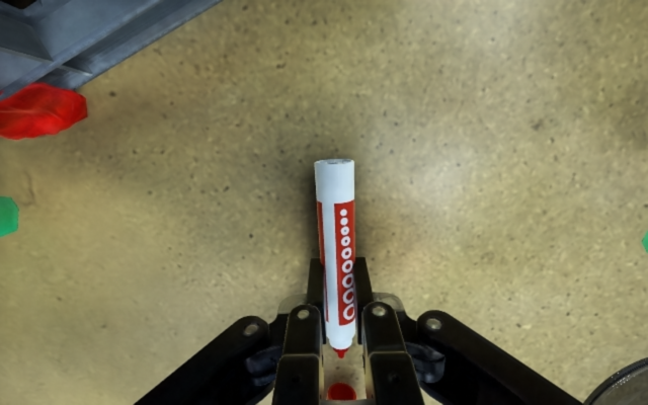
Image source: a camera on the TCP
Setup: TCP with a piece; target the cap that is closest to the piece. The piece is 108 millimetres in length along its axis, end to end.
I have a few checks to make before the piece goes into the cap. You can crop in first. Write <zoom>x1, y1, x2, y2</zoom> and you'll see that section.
<zoom>270, 265, 410, 405</zoom>
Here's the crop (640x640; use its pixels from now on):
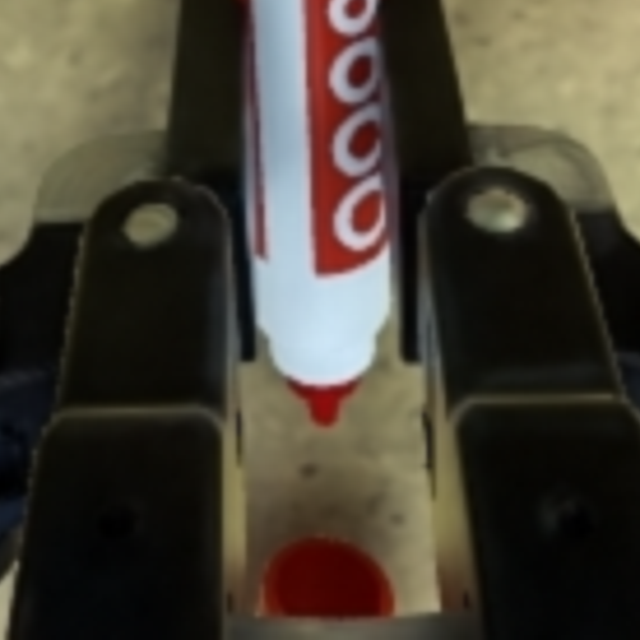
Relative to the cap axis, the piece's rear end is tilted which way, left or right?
Left
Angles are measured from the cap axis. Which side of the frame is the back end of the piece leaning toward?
Left
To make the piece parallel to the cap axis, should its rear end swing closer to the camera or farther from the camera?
Farther
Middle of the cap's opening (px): x=328, y=590
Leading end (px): x=324, y=415
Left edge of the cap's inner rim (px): x=275, y=578
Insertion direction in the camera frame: [-0.10, 0.97, 0.20]
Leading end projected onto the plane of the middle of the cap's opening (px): x=303, y=583
